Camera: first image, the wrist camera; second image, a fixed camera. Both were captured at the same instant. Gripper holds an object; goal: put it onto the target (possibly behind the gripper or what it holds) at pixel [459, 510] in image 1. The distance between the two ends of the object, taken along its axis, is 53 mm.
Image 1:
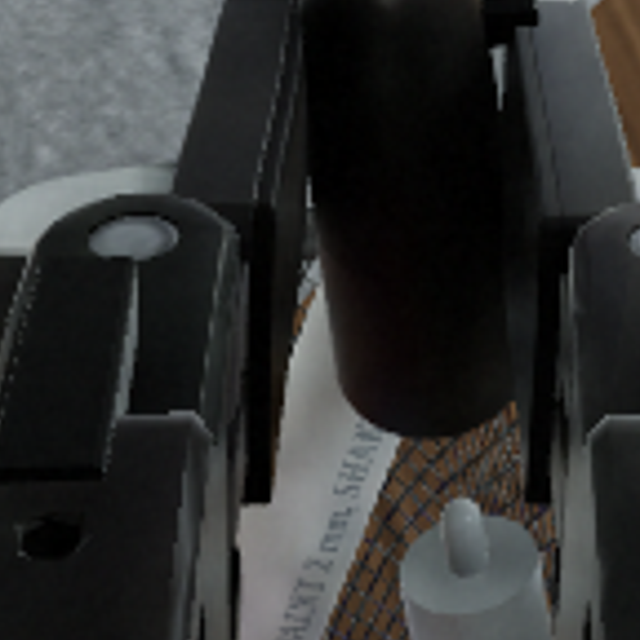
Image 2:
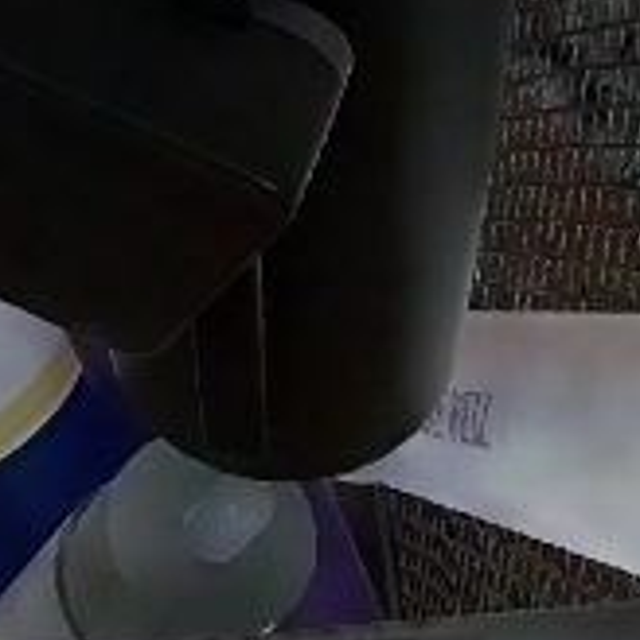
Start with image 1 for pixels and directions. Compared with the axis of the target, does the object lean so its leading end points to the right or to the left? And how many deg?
1° left
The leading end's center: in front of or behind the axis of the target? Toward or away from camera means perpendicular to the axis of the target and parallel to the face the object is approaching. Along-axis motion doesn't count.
Behind
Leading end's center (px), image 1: (434,354)
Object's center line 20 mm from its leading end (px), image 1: (415,209)
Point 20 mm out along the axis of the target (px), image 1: (438,387)
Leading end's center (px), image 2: (284,321)
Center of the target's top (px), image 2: (241,492)
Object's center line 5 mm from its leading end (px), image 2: (287,274)
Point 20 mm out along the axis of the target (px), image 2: (245,333)
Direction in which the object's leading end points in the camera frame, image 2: [-0.05, 0.54, 0.84]
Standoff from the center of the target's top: 22.2 mm
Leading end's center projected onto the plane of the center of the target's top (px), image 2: (273,500)
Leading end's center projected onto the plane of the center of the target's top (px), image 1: (457,491)
